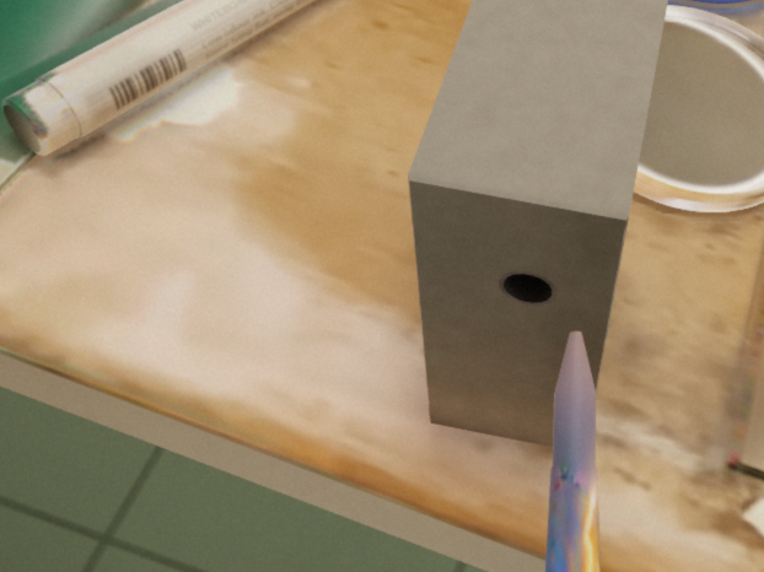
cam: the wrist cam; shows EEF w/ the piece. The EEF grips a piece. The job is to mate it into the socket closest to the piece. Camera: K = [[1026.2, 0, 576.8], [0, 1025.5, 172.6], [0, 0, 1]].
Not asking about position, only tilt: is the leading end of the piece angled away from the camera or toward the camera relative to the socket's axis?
Toward
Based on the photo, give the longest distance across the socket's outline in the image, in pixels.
50 px
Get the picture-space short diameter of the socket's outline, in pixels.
27 px
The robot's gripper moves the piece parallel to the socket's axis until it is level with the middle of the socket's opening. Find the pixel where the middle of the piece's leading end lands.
(584, 289)
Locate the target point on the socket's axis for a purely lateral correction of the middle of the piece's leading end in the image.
(517, 331)
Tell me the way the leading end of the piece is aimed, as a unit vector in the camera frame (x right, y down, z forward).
[0.01, -0.90, 0.43]
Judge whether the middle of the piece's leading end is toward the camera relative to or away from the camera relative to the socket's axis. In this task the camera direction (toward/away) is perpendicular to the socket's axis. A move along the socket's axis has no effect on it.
Toward
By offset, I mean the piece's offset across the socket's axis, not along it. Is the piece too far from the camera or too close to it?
Too close to the camera, by 3.7 mm.
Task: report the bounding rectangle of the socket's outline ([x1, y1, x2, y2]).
[503, 274, 551, 302]
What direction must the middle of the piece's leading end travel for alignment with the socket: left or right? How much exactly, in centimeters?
Left, 0.95 cm
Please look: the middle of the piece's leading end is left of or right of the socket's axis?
Right
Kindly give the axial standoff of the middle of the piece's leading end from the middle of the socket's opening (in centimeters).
0.86 cm
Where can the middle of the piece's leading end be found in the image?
(575, 332)
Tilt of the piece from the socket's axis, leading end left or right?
Left
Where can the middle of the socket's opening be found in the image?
(527, 288)
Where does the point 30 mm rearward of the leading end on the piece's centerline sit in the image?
(573, 525)
